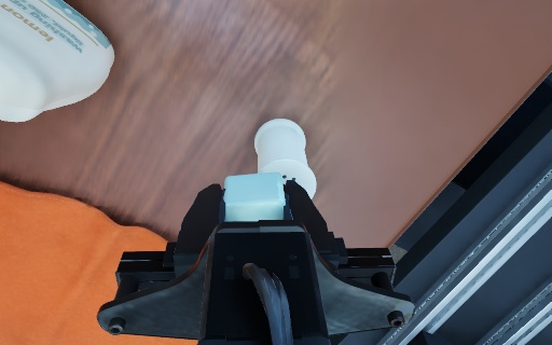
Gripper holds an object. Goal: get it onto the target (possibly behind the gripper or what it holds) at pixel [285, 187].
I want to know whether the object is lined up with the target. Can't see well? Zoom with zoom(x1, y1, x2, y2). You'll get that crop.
zoom(120, 20, 360, 260)
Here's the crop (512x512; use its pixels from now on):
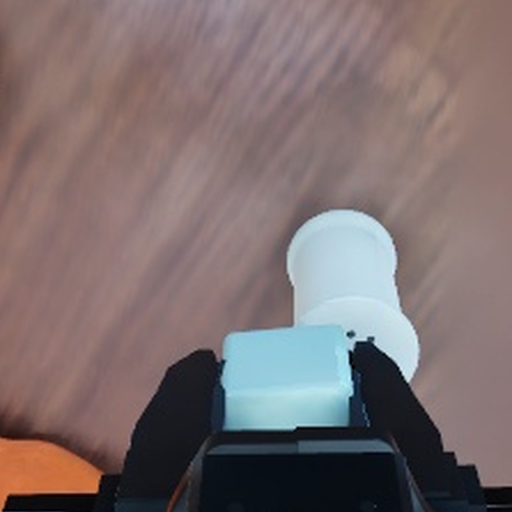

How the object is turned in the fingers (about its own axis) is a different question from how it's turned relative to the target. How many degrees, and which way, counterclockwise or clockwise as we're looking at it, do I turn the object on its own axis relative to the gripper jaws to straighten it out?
6 degrees clockwise

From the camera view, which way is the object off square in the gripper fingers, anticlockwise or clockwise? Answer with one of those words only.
anticlockwise

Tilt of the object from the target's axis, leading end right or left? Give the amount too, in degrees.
1° left

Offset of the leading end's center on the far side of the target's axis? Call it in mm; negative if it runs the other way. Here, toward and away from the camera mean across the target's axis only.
-0.7

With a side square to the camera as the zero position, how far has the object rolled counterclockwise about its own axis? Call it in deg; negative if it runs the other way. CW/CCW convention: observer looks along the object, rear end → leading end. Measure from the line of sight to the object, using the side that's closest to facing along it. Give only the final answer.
4
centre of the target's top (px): [352, 357]
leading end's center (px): [288, 375]
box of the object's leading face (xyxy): [223, 319, 350, 428]
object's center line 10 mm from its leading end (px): [289, 402]
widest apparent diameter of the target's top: 135 px
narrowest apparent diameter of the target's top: 114 px
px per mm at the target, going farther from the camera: 3.9
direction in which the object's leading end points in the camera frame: [-0.06, -0.49, 0.87]
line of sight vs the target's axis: 32°
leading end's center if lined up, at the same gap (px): [354, 374]
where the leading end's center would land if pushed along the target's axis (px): [288, 358]
